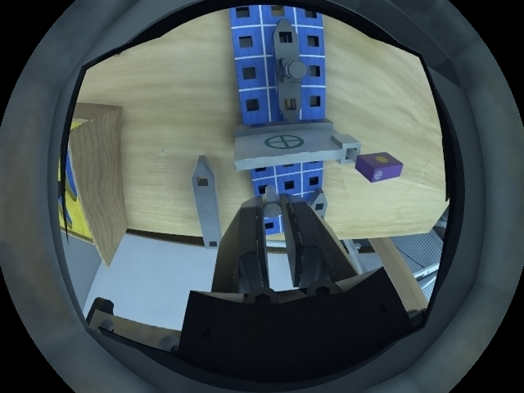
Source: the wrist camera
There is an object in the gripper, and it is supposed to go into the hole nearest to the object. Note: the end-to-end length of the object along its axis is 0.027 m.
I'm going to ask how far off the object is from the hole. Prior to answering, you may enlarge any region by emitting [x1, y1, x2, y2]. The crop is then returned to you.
[210, 140, 310, 240]
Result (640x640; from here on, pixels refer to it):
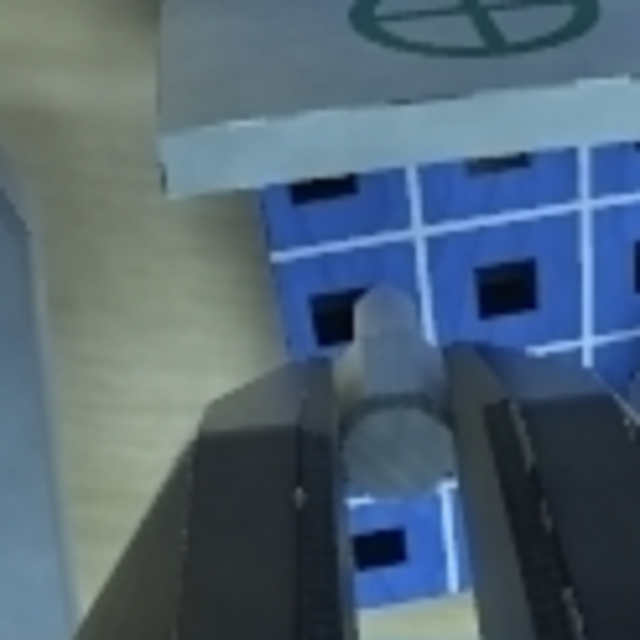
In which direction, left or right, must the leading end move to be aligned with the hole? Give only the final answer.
left
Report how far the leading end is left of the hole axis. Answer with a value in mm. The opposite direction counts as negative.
-3.4
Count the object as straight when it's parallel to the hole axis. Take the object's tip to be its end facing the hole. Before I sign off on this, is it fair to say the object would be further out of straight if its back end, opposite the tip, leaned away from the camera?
No
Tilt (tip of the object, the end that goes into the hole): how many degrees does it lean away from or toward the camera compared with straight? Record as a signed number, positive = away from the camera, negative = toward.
7°
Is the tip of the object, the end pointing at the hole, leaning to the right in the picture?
Yes
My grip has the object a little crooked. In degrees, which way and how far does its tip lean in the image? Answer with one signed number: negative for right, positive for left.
-5°
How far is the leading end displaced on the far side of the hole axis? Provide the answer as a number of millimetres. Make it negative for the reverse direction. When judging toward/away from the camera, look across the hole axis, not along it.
2.2
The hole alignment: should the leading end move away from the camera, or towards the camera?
towards
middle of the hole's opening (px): (320, 170)
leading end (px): (384, 301)
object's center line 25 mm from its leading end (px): (397, 441)
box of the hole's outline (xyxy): [283, 135, 356, 203]
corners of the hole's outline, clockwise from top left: (283, 147), (348, 135), (356, 192), (293, 203)
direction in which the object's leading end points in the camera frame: [-0.01, -0.51, 0.86]
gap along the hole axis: 27.1 mm
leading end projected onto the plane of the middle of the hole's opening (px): (351, 178)
